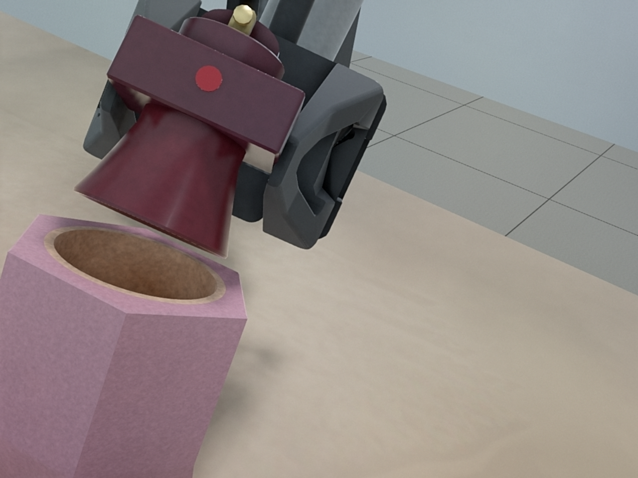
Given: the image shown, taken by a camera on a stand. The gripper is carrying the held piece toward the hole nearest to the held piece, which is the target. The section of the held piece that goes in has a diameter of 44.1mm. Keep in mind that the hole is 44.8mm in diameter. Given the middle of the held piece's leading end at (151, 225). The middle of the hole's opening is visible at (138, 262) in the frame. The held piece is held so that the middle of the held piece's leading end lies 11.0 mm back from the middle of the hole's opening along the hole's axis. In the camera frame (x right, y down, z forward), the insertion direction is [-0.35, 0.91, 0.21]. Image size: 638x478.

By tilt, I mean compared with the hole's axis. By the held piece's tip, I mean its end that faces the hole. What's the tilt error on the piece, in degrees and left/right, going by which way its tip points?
7° left
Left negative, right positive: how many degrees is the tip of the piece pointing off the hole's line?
-7°
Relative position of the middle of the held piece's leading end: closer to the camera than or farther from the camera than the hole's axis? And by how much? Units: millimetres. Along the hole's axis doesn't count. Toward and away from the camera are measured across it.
0 mm
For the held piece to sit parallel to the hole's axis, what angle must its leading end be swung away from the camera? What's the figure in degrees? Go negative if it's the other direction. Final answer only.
+17
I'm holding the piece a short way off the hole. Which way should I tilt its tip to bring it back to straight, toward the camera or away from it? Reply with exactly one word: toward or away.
away
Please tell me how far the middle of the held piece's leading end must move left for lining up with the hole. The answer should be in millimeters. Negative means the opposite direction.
0
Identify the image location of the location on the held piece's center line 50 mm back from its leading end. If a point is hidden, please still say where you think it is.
(228, 61)
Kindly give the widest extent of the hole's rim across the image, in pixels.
170 px
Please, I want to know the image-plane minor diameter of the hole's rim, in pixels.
53 px
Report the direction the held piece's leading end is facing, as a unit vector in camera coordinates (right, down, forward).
[-0.40, 0.91, -0.10]
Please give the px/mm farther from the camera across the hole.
1.2
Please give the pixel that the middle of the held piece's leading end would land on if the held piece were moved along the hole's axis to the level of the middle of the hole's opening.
(139, 262)
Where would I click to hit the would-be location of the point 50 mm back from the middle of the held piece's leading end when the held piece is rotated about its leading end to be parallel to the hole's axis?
(209, 45)
